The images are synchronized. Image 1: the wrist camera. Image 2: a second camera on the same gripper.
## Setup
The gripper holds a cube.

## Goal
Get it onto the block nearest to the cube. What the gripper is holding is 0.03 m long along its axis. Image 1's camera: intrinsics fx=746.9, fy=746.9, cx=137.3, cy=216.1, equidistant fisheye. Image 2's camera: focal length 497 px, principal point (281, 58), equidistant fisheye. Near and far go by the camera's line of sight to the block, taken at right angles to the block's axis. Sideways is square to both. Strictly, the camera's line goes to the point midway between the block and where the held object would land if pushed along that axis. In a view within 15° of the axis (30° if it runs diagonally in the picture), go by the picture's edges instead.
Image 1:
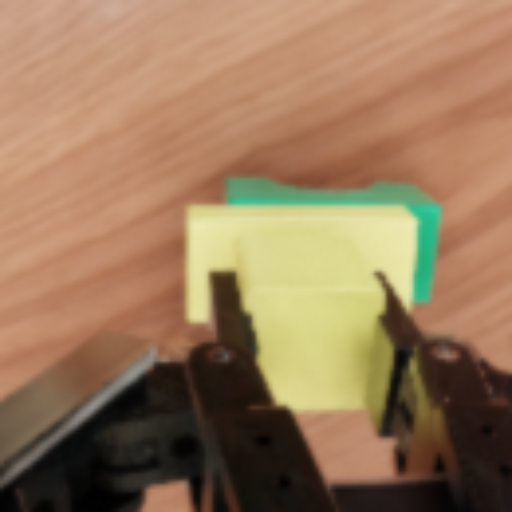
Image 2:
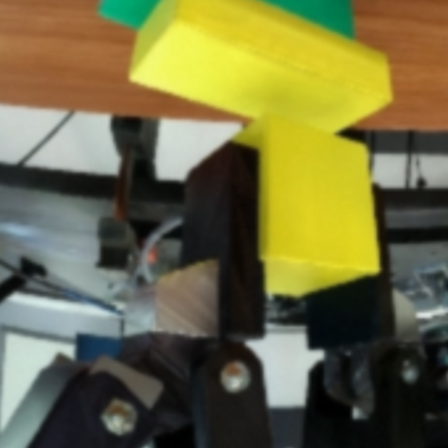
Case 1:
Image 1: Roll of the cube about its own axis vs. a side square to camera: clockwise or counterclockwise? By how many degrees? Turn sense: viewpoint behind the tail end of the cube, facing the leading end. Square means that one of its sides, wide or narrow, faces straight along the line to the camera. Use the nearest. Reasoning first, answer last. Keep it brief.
Across its leading end, its midline runs from (229, 291) to (348, 291)
Square to the camera, that would run from (232, 310) to (346, 272)
So it's rolled about 20° clockwise
So: 20 deg clockwise
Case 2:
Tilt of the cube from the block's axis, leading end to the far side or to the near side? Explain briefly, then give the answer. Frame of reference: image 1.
Leading end at (289, 291)
30 mm back along its center line: (309, 353)
If it were straight, that would be at (306, 342)
The difference has a component of 11.3 px to the far side
At about 4.4 px/mm, that's 11.3 / 4.4 = 2.6 mm
Its tail end leans asin(2.6 / 30) = 5° that way, so its leading end points to the near side
So: near side
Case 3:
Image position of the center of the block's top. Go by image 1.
(303, 272)
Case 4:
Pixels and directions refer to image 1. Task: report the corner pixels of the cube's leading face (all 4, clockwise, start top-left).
(231, 234), (354, 235), (342, 343), (226, 343)
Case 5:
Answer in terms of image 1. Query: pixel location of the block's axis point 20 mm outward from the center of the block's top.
(315, 299)
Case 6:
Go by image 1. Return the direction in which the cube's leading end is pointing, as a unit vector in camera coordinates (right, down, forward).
[0.05, -0.33, 0.94]
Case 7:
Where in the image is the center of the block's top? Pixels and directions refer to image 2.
(263, 93)
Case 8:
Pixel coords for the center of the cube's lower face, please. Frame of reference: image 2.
(282, 153)
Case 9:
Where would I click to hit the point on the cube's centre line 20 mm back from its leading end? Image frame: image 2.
(284, 235)
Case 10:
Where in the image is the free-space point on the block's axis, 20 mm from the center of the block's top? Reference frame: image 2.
(262, 171)
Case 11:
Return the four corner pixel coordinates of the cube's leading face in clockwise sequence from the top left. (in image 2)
(198, 161), (264, 108), (369, 144), (295, 187)
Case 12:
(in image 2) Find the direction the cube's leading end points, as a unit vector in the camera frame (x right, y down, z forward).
[-0.03, -0.79, 0.61]
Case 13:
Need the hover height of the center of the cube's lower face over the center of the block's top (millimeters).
14.5
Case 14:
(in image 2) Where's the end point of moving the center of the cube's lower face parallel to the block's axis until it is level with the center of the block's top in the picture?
(282, 99)
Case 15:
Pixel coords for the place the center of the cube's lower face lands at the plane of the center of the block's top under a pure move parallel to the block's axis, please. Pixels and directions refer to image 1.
(282, 271)
